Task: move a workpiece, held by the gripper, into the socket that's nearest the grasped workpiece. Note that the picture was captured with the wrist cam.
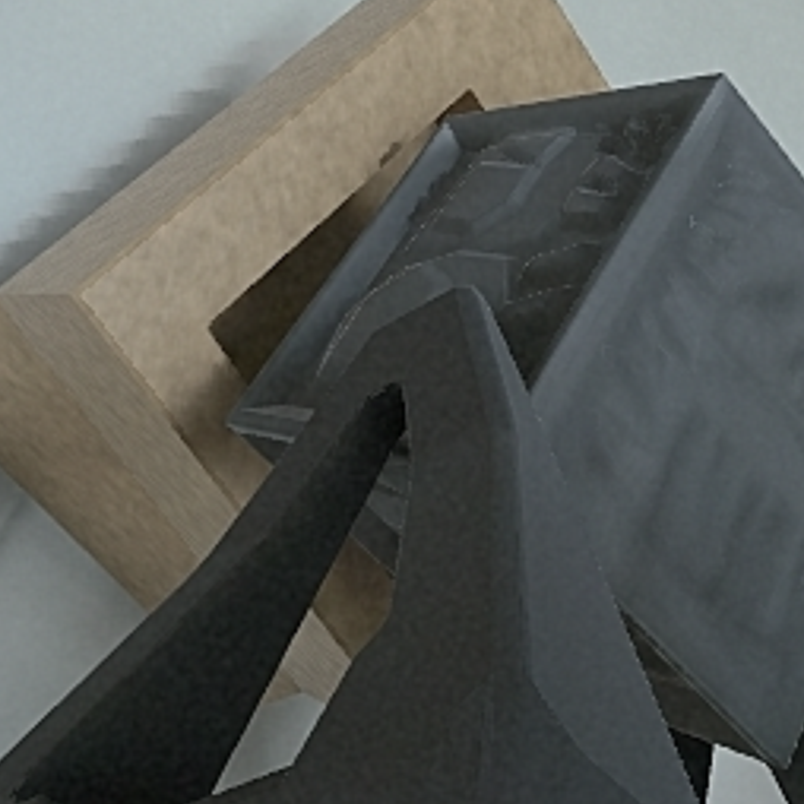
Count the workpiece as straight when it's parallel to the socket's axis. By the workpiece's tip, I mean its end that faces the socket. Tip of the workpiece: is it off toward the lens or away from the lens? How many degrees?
Toward the lens, 2°
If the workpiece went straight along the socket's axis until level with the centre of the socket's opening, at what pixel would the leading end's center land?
(415, 375)
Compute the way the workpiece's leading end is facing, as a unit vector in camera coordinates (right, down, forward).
[-0.60, 0.13, 0.79]
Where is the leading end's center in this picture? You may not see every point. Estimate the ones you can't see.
(463, 379)
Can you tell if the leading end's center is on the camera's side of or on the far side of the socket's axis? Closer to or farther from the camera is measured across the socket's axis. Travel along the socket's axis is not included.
camera's side
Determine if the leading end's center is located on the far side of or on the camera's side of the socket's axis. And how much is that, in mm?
6.0 mm to the camera's side
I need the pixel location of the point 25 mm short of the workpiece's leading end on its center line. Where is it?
(581, 392)
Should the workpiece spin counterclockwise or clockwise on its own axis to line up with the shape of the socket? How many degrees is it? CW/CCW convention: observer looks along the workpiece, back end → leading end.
11 degrees clockwise
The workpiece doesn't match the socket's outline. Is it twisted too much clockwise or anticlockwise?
anticlockwise
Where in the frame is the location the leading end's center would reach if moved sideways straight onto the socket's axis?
(499, 350)
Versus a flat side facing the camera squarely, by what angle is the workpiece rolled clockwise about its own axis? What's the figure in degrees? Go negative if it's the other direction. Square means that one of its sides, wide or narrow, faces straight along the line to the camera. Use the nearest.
+33
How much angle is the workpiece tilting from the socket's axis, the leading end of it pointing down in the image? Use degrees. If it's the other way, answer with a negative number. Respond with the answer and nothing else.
-1
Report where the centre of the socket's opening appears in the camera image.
(451, 347)
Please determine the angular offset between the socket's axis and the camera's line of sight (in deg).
34
